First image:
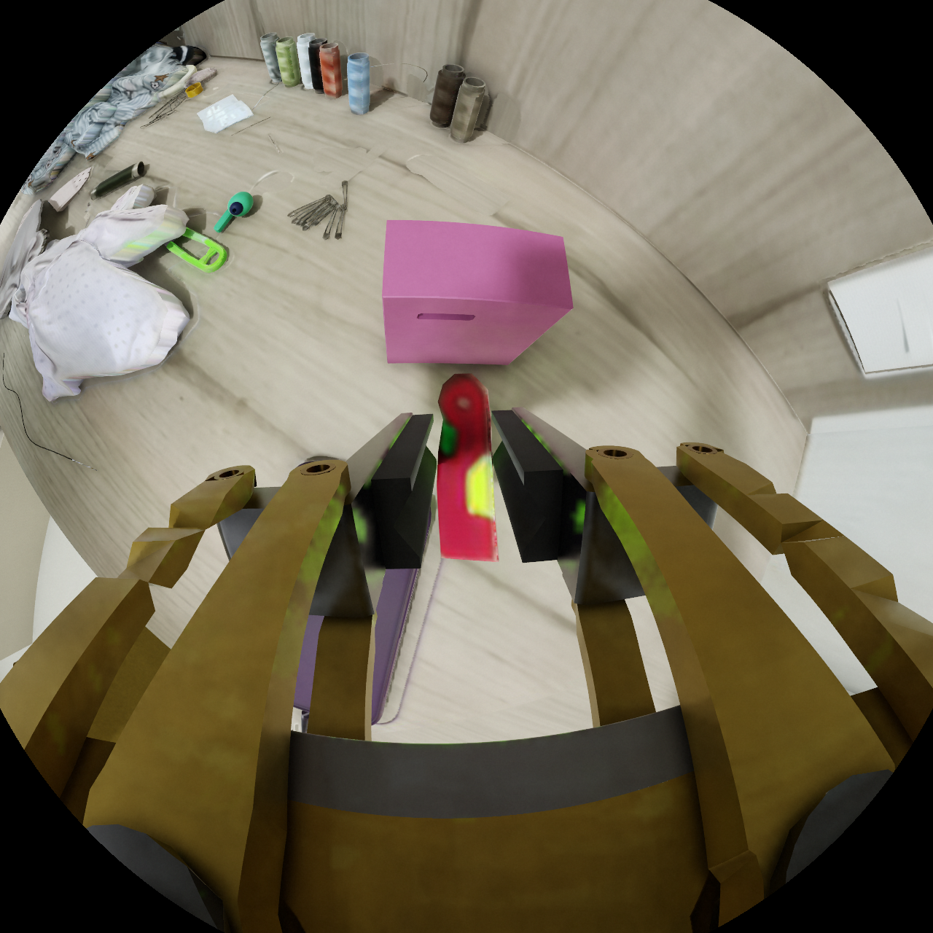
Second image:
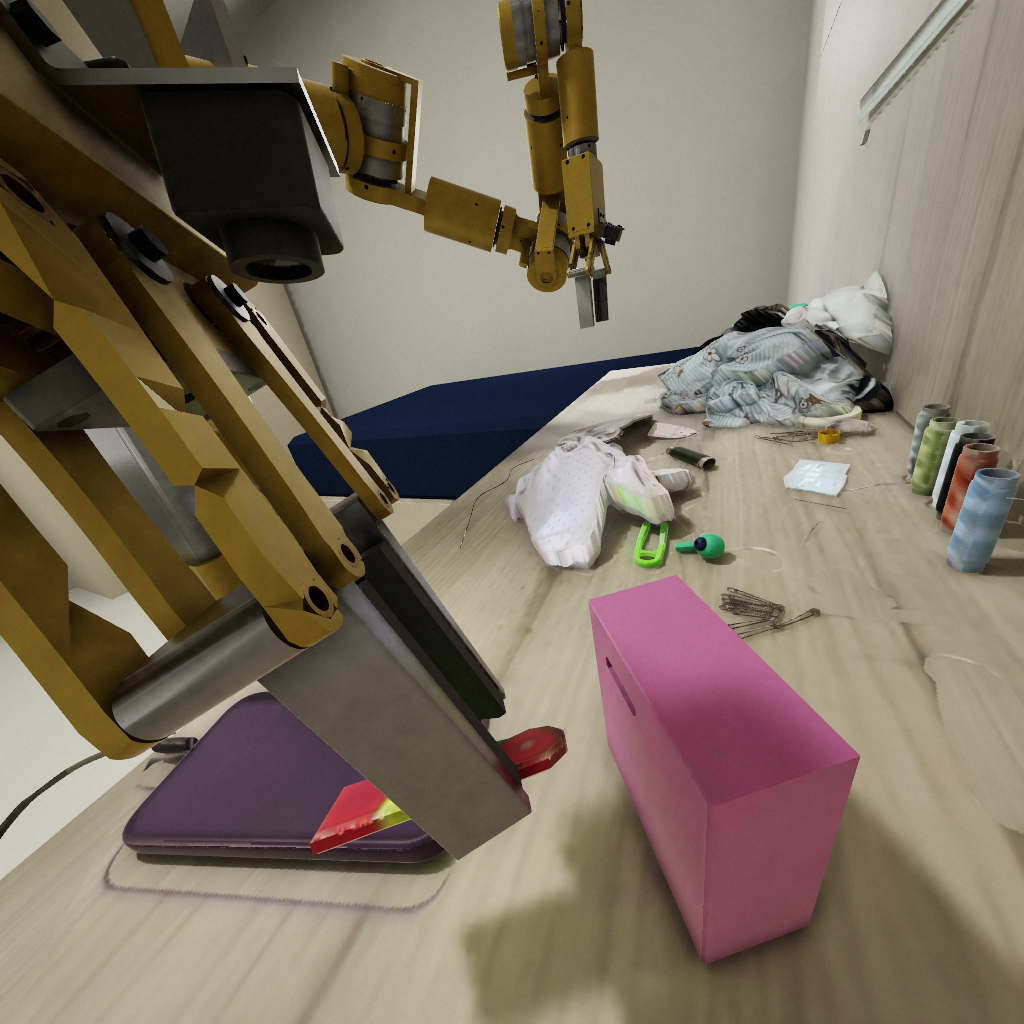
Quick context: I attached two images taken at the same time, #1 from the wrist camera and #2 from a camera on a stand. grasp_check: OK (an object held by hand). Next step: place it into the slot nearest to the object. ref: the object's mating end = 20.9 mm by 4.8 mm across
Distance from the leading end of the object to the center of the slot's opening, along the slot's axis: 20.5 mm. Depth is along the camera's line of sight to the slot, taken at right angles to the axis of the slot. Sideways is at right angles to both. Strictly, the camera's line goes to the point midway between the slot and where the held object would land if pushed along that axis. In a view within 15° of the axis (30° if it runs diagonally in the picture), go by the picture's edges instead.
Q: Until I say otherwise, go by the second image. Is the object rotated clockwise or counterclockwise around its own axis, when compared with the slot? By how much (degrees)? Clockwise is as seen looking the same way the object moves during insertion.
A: counterclockwise, 30 degrees

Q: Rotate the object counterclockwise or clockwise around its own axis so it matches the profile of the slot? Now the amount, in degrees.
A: clockwise, 30 degrees

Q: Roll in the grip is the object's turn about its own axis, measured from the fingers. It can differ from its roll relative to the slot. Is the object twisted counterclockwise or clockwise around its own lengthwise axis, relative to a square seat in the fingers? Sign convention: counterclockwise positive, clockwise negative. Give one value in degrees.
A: 20

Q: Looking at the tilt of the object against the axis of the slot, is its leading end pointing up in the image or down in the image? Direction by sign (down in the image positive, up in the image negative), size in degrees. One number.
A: -1
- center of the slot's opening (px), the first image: (446, 316)
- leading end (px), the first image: (462, 373)
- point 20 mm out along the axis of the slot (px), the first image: (447, 367)
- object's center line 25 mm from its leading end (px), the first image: (465, 438)
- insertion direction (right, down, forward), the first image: [-0.03, -1.00, -0.01]
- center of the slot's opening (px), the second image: (619, 685)
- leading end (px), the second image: (566, 738)
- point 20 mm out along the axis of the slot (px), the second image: (558, 704)
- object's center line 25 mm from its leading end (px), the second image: (486, 766)
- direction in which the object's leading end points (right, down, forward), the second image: [0.96, -0.26, 0.10]
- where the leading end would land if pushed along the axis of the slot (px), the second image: (631, 718)
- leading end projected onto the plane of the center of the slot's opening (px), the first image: (461, 324)

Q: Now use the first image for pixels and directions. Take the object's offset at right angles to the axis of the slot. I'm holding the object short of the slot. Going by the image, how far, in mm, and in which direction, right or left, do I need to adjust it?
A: 5.6 mm, left

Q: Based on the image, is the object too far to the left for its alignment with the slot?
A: No
